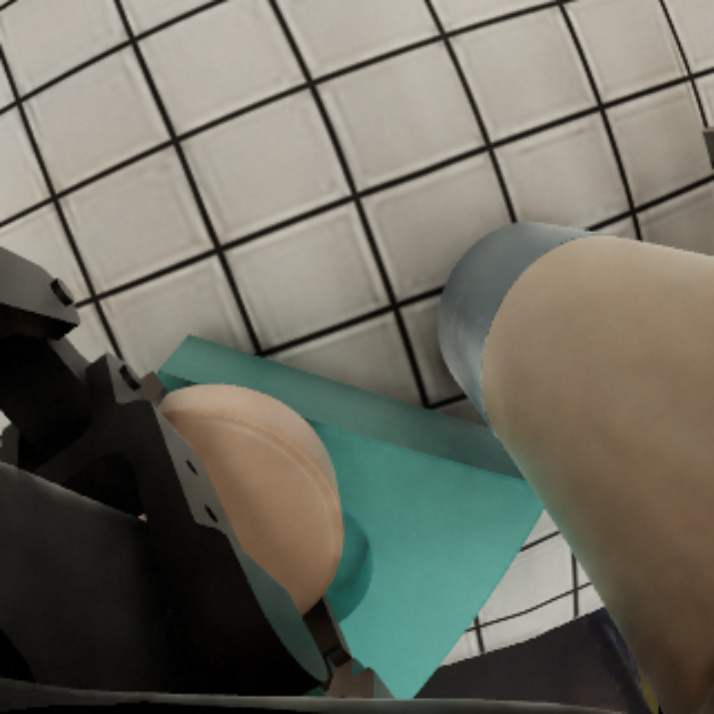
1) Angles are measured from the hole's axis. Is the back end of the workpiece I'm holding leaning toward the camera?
Yes.

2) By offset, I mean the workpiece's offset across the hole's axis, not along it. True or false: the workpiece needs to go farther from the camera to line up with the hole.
True

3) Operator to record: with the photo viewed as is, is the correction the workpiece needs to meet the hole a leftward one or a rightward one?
Rightward
